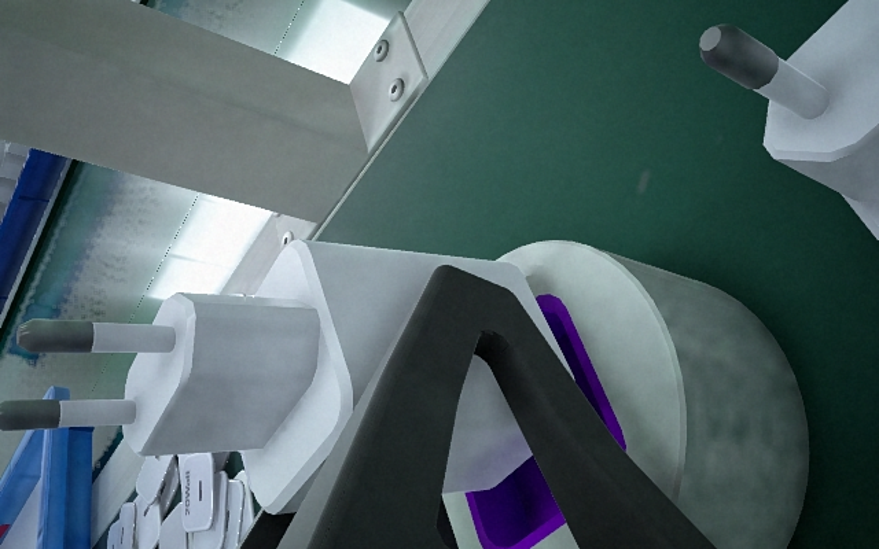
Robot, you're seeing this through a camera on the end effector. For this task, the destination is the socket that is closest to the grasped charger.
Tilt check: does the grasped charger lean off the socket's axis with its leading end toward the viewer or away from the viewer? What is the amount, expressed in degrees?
away, 1°

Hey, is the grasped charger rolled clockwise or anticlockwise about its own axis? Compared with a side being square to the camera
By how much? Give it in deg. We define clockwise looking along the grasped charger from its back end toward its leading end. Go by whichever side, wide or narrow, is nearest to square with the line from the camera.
anticlockwise, 33°

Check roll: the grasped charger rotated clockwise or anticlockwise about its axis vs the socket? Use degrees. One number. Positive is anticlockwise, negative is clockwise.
-1

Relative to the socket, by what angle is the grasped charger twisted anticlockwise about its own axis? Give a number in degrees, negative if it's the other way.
-1

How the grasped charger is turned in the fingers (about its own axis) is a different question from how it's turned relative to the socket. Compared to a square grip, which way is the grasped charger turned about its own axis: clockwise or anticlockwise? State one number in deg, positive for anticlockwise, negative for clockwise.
0

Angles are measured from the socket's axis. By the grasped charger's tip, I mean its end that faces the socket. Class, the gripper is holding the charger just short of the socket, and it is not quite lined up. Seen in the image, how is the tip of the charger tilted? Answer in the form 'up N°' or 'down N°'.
up 7°

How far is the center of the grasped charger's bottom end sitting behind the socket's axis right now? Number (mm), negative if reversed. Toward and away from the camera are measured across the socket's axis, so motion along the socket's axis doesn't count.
3

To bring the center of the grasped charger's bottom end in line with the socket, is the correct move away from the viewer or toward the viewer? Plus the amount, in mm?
toward, 3 mm

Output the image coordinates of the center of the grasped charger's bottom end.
(497, 375)

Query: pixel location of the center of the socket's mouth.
(521, 426)

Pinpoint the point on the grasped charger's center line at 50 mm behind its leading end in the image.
(237, 377)

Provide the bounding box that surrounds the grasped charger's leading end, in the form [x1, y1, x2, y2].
[423, 249, 592, 500]

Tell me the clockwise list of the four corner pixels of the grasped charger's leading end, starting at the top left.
(513, 249), (592, 406), (481, 500), (423, 351)

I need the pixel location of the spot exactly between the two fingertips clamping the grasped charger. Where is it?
(419, 343)

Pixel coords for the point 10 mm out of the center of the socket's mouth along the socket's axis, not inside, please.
(479, 421)

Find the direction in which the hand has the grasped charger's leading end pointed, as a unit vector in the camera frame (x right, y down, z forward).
[0.80, 0.07, 0.60]

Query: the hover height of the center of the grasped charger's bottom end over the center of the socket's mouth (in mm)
5 mm

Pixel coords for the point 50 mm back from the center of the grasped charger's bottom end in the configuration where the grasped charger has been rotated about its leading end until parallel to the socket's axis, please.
(241, 332)
